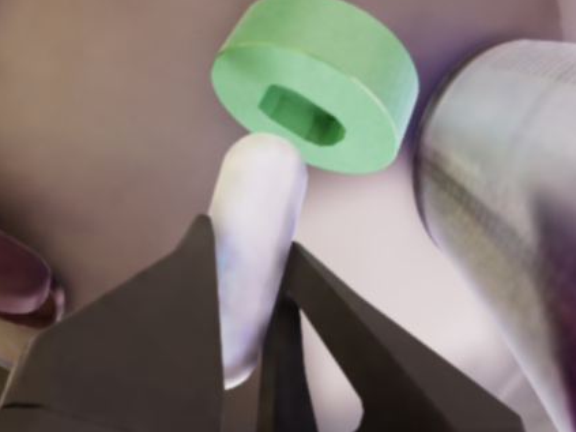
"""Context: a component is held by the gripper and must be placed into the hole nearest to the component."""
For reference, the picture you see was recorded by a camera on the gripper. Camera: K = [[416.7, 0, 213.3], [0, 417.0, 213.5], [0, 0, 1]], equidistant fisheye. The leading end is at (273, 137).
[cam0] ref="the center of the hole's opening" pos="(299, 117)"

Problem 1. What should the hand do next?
Swing the component's rear end 13 degrees to the left and 6 degrees nearer to the camera, pivoting on its leading end. Move the component 3.9 mm to the right and 5.7 mm further from the camera. Then guide it straight in.
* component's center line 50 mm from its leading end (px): (224, 316)
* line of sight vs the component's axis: 72 degrees
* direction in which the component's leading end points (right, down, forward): [0.27, -0.96, 0.10]
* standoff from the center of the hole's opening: 12.7 mm
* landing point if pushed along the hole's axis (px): (292, 102)
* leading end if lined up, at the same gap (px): (282, 151)
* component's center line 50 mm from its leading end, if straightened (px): (184, 301)
